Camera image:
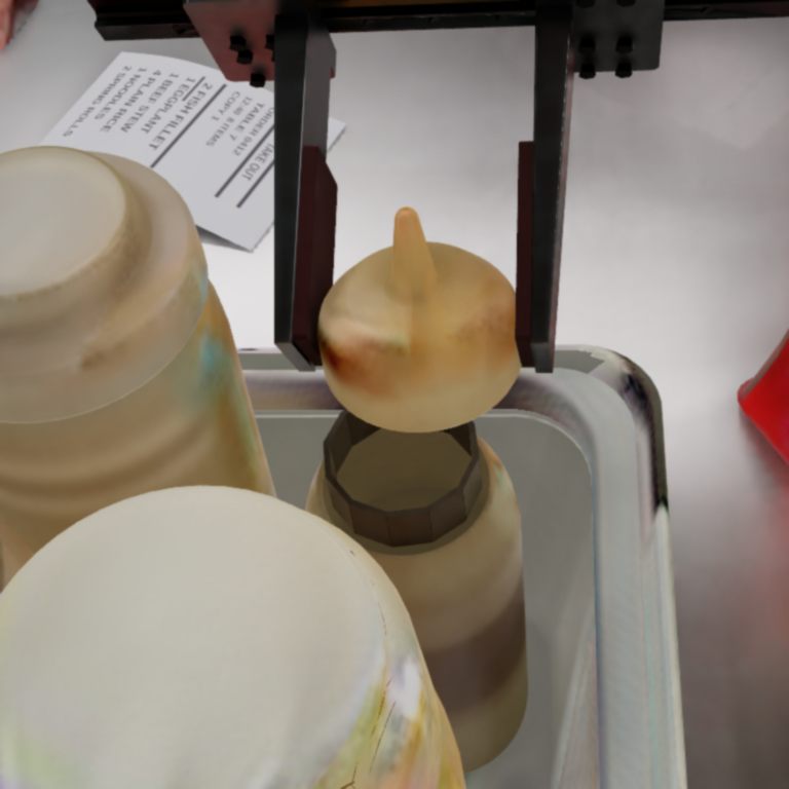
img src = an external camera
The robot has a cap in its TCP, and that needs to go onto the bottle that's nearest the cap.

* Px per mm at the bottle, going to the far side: 3.5
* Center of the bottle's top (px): [400, 449]
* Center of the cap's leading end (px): [423, 358]
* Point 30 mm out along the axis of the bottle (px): [388, 369]
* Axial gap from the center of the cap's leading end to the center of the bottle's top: 3.2 cm
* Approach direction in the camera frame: [0.09, 0.60, 0.79]

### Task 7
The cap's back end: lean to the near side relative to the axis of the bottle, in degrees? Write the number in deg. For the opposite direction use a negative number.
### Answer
-5
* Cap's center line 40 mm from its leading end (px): [406, 216]
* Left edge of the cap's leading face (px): [324, 372]
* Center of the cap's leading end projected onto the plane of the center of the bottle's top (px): [433, 445]
